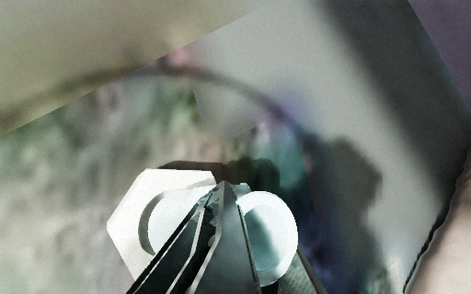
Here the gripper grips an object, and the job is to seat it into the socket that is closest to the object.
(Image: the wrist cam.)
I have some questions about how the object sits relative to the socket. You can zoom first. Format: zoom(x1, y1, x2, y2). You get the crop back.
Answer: zoom(100, 94, 300, 294)
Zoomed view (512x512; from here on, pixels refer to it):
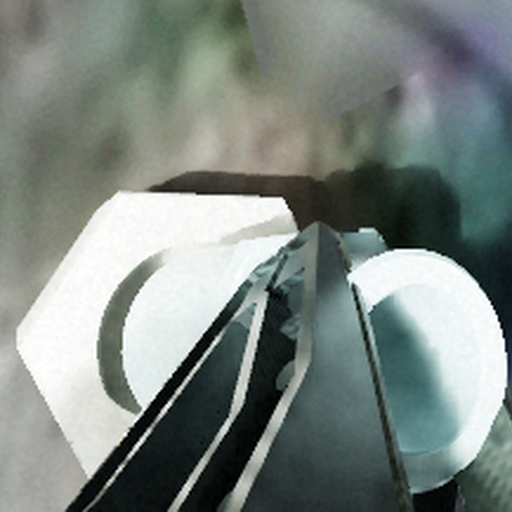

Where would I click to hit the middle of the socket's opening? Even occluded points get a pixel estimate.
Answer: (200, 341)

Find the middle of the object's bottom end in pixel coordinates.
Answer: (213, 340)

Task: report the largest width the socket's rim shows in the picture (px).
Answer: 209 px

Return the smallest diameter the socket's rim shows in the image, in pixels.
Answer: 194 px

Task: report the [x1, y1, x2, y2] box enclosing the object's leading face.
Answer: [121, 249, 294, 436]

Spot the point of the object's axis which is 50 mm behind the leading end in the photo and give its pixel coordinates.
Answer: (366, 361)

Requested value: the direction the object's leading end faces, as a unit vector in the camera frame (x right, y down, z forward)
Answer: [-0.50, 0.17, 0.85]

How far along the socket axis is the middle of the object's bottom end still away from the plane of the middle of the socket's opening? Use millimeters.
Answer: Can't tell exactly from nearly end-on: roughly 3 to 19 mm. A look from the side would settle it.

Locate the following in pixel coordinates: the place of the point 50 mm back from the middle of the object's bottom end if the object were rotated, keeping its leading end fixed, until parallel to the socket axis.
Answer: (311, 374)

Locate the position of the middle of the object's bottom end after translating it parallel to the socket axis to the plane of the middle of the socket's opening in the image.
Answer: (202, 336)

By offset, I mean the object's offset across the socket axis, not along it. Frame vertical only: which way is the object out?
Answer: Toward the top

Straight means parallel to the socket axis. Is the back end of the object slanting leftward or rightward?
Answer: It slants rightward.

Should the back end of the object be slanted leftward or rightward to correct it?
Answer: It should be slanted leftward.

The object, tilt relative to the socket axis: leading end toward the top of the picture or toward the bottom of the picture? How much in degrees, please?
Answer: down, 1°

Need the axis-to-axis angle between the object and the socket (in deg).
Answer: 8°
